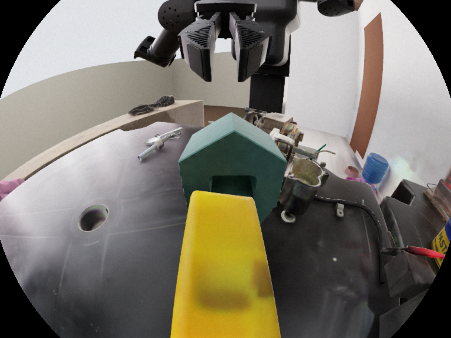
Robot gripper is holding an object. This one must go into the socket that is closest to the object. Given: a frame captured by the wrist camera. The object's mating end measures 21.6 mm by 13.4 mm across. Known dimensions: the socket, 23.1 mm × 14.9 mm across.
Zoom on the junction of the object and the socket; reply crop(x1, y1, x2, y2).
crop(80, 98, 320, 338)
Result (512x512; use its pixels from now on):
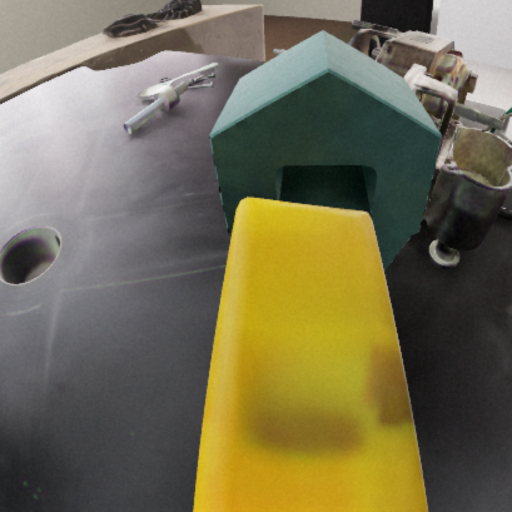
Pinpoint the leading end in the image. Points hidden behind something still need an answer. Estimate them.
[301, 228]
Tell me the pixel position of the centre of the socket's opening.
[325, 191]
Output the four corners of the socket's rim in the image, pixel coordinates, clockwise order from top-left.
[273, 165], [378, 164], [372, 215], [277, 215]
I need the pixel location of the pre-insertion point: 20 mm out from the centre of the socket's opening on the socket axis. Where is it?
[329, 257]
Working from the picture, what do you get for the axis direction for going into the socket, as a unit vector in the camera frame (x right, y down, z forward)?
[0.00, -0.52, 0.85]
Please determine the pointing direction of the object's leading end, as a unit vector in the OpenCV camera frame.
[0.00, -0.51, 0.86]
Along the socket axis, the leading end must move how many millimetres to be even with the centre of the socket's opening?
22.6 mm
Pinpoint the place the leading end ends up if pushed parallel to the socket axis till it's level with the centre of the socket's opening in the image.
[304, 153]
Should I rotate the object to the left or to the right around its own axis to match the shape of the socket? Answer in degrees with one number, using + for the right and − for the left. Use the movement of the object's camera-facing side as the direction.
-12
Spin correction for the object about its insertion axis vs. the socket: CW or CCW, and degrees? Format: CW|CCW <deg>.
CCW 12
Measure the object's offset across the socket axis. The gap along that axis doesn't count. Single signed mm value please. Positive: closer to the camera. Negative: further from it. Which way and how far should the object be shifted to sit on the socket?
-10.4
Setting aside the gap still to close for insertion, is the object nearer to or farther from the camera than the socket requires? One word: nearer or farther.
nearer
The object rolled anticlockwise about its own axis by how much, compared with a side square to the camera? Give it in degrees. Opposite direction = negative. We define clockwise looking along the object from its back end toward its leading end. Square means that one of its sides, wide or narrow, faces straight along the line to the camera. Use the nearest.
-9
